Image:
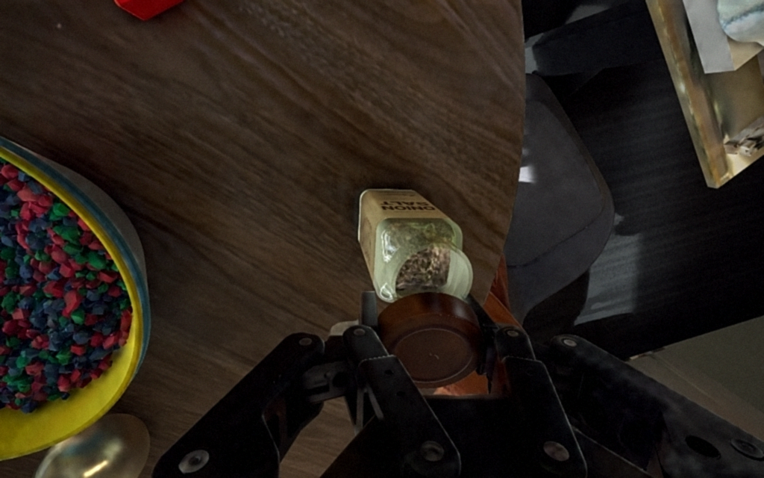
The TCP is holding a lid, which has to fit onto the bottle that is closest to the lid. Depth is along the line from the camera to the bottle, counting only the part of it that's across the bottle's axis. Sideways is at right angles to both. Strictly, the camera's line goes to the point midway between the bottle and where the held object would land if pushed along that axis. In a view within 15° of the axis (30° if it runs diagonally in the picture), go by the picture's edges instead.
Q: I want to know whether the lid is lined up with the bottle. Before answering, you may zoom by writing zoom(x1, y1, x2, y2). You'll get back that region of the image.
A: zoom(320, 220, 530, 430)
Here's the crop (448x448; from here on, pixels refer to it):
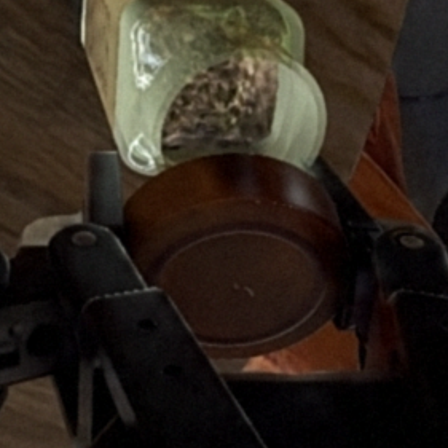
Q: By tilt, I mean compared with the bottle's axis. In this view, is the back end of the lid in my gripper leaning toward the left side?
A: Yes
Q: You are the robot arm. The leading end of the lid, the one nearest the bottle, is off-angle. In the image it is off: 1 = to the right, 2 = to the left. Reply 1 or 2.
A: 1
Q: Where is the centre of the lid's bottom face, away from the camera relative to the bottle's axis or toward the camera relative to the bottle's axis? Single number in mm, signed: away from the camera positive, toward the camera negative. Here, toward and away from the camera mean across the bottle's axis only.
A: 10.5
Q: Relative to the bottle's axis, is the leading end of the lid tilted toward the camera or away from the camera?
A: Toward
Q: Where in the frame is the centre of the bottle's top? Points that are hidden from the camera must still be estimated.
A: x=240, y=133
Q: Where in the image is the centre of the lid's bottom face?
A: x=225, y=238
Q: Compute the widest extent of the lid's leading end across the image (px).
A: 225 px
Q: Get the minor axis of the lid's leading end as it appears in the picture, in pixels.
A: 158 px
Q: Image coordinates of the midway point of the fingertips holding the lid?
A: x=202, y=186
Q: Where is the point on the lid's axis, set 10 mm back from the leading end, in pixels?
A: x=233, y=279
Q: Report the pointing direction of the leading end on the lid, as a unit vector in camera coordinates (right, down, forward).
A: [-0.04, -0.53, 0.85]
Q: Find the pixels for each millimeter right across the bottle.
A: 4.7
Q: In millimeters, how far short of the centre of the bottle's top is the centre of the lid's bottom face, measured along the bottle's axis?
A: 13.7 mm
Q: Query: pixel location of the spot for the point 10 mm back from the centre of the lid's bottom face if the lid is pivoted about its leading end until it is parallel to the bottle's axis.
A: x=241, y=270
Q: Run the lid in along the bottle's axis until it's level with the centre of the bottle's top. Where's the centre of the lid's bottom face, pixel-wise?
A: x=206, y=200
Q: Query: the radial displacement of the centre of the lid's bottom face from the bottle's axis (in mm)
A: 17.1 mm
